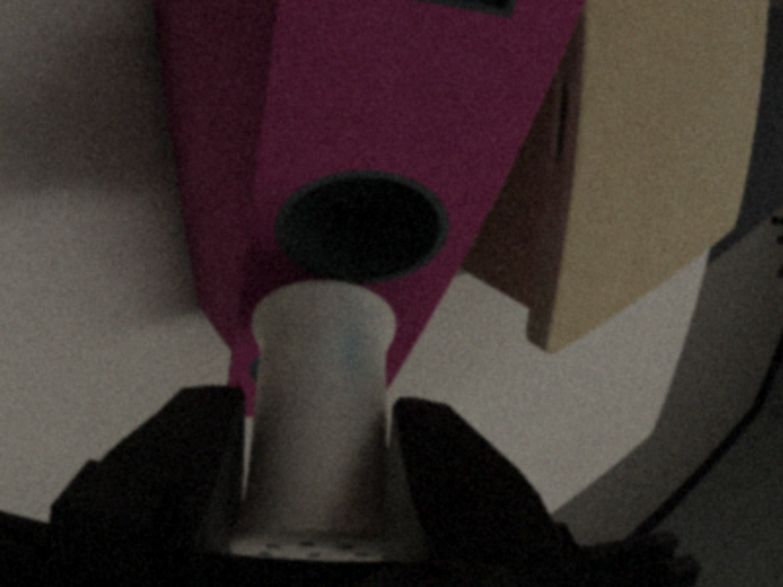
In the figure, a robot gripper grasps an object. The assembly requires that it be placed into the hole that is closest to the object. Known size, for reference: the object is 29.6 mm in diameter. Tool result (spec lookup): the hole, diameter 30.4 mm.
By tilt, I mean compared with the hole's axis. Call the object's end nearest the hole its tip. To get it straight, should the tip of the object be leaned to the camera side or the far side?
Lean it 3° to the camera side.
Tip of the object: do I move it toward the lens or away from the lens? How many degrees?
Toward the lens, 3°
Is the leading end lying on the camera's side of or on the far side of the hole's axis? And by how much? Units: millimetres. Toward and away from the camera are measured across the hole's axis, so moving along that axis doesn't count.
far side, 18 mm
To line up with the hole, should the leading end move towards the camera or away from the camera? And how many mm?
towards, 18 mm
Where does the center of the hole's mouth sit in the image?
(362, 233)
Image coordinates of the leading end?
(323, 322)
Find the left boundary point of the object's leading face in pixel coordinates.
(252, 321)
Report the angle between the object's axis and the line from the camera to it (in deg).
55 degrees
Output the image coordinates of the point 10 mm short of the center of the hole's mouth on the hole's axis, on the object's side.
(362, 274)
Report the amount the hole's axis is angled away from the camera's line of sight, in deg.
50 degrees
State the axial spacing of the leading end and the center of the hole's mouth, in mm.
9 mm
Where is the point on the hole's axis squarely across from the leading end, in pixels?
(362, 271)
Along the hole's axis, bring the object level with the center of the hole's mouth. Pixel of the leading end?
(325, 286)
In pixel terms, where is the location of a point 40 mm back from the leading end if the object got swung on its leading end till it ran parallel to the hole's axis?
(313, 509)
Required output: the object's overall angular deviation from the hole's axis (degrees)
4 degrees
